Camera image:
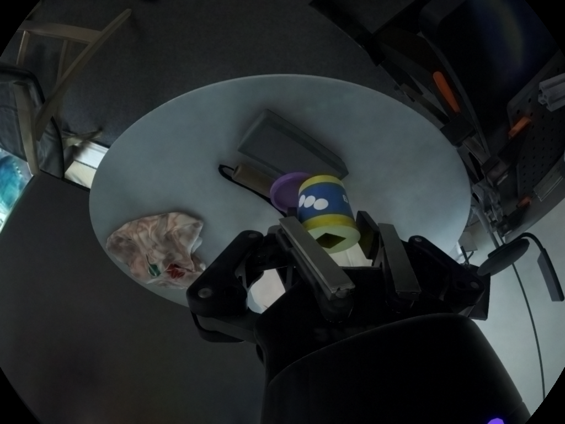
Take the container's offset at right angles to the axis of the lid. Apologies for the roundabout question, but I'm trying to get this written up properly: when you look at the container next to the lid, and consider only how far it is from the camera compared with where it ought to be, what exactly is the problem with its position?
It's too close to the camera
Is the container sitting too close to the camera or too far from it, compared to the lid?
Too close
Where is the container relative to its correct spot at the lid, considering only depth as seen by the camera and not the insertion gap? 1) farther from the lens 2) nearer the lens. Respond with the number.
2
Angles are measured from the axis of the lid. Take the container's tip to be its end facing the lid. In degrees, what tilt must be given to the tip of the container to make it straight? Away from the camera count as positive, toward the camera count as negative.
+5.8°
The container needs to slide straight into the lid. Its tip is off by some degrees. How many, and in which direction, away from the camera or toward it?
5.8 degrees, toward the camera.
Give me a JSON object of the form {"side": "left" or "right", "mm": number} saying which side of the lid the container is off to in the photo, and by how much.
{"side": "right", "mm": 22.4}
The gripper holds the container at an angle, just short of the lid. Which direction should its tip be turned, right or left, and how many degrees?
Left, 2.6 degrees
